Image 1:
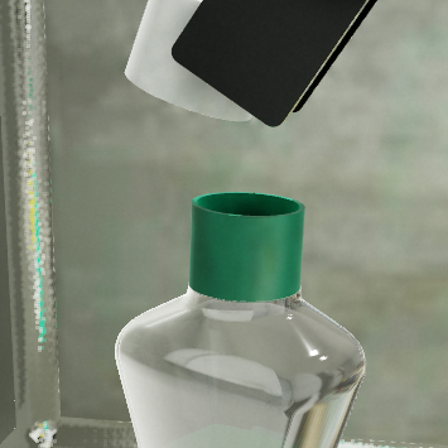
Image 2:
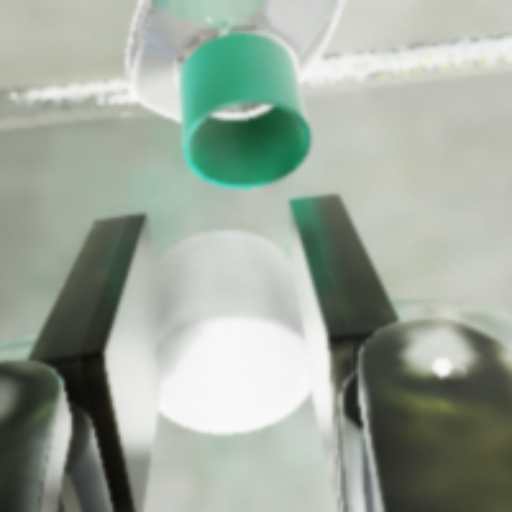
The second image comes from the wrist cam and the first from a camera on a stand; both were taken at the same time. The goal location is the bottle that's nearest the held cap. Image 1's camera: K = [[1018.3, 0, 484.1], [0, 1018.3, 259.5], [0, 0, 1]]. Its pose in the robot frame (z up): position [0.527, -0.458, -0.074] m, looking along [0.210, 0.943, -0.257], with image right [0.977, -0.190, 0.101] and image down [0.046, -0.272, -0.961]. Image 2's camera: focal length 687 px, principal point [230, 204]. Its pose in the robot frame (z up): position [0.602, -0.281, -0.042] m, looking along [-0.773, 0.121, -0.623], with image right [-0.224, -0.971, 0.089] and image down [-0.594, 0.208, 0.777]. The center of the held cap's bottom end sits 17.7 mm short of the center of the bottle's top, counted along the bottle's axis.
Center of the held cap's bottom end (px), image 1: [189, 95]
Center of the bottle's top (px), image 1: [248, 203]
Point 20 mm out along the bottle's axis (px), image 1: [253, 93]
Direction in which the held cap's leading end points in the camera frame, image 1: [-0.39, 0.89, 0.25]
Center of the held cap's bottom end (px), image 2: [222, 290]
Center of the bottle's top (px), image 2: [247, 147]
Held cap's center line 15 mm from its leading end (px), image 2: [231, 363]
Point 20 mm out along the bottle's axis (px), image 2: [262, 251]
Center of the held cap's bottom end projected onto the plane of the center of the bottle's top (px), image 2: [213, 202]
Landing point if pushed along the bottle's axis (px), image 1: [186, 190]

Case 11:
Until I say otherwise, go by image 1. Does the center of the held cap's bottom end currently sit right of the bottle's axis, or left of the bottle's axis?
Left

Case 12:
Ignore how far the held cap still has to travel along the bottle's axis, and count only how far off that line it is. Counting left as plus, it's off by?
11.1 mm

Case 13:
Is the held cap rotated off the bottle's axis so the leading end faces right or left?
Left

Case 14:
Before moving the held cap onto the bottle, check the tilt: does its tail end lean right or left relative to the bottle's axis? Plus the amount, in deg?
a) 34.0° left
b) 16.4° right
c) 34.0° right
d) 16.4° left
b

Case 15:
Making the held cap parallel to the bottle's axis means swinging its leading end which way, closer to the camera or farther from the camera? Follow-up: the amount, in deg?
Closer, 5.1°

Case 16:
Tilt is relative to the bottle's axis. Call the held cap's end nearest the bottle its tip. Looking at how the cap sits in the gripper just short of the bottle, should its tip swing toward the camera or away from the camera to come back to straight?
Its tip should swing 5.1° toward the camera.

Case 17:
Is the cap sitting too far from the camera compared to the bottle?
Yes

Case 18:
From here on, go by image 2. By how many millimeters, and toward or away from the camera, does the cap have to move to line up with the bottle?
12.7 mm toward the camera.

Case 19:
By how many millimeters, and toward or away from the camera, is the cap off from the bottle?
12.7 mm away from the camera.
